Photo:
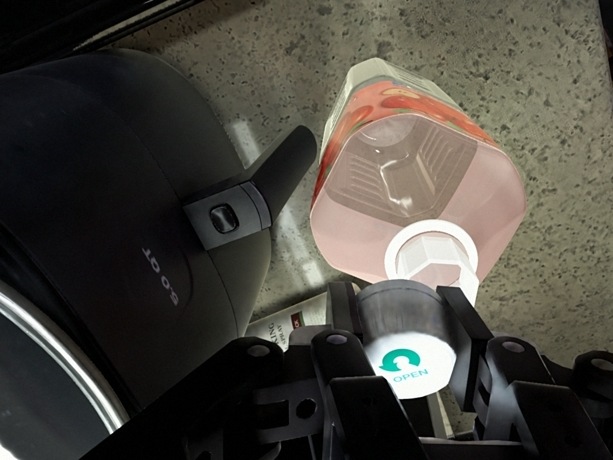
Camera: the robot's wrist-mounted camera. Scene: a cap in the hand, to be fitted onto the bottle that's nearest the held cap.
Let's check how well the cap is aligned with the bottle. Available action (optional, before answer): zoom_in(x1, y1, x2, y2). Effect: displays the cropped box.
zoom_in(270, 130, 570, 430)
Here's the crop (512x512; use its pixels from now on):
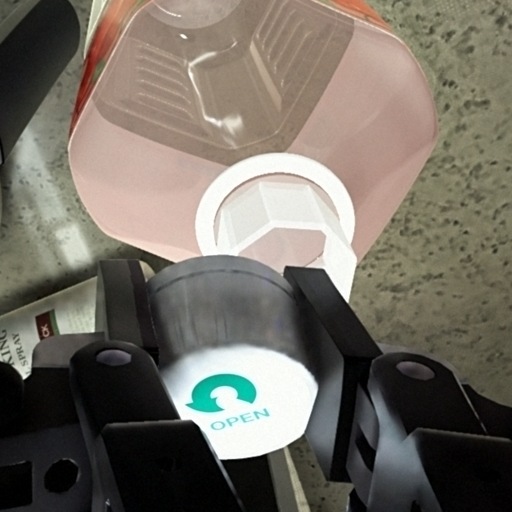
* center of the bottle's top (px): (289,277)
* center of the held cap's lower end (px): (213,317)
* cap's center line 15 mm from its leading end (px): (223,380)
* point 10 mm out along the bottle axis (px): (299,305)
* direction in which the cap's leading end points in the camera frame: [0.03, -0.59, 0.81]
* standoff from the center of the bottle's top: 6.6 mm
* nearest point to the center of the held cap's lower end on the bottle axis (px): (296,295)
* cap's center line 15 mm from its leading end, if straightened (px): (221,366)
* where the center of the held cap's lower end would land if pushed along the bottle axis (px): (210,298)

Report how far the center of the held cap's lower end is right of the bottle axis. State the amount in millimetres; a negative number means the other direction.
-15.6

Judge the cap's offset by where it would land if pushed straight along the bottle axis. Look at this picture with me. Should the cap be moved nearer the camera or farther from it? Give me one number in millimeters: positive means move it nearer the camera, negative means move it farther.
+0.8 mm

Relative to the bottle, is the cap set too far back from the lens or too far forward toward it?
Too far back from the lens, 0.8 mm.

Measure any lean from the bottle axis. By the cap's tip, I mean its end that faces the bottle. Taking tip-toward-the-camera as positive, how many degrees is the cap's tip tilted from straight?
12 degrees

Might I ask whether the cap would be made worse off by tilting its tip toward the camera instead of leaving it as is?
Yes
